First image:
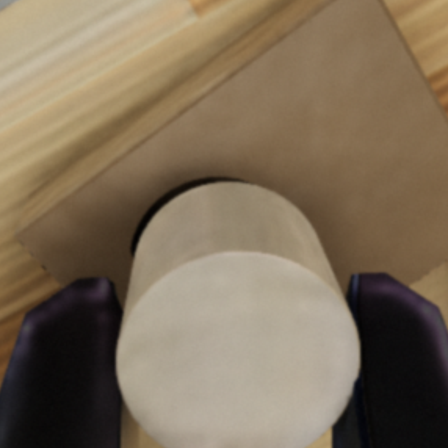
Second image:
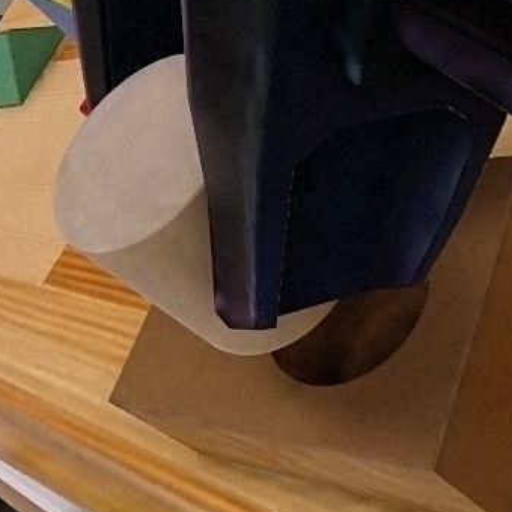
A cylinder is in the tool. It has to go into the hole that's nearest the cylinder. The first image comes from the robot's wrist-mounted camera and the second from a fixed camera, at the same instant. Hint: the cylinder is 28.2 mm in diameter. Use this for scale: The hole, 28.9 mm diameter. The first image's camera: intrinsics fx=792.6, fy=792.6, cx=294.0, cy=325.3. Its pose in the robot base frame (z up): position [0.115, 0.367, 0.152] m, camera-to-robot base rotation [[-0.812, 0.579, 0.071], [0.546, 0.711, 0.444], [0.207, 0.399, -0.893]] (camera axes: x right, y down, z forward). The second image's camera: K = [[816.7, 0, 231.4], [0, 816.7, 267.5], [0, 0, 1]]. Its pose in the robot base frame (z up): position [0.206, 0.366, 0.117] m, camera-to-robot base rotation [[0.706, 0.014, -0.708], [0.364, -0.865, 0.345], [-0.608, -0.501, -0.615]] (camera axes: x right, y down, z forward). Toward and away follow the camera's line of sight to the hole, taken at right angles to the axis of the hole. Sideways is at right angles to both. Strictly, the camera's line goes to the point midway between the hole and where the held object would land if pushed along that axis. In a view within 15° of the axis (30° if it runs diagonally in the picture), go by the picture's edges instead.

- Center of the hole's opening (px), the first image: (217, 262)
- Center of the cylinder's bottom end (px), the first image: (229, 273)
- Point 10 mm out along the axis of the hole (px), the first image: (225, 283)
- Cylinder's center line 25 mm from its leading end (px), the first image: (238, 348)
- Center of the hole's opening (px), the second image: (343, 299)
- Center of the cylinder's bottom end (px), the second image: (271, 265)
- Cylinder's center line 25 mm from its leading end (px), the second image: (163, 169)
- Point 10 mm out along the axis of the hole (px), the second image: (307, 266)
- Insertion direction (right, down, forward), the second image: [0.61, 0.50, 0.62]
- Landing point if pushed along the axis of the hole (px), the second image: (327, 314)
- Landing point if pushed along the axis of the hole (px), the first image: (217, 243)
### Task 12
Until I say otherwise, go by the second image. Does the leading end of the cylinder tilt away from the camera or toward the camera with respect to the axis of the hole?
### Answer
Away
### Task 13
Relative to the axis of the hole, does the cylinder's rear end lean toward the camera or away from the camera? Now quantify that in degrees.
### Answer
Toward, 5 degrees
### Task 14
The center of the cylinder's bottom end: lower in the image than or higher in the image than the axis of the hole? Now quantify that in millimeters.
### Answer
Lower, 3.3 mm
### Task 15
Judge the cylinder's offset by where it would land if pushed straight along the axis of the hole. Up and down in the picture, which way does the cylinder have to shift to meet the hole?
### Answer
Up
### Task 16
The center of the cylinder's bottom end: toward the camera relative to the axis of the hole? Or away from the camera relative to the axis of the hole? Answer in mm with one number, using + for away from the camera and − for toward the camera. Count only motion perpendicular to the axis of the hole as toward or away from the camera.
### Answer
0.5
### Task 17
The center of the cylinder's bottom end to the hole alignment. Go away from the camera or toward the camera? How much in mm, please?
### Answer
Toward, 0.5 mm
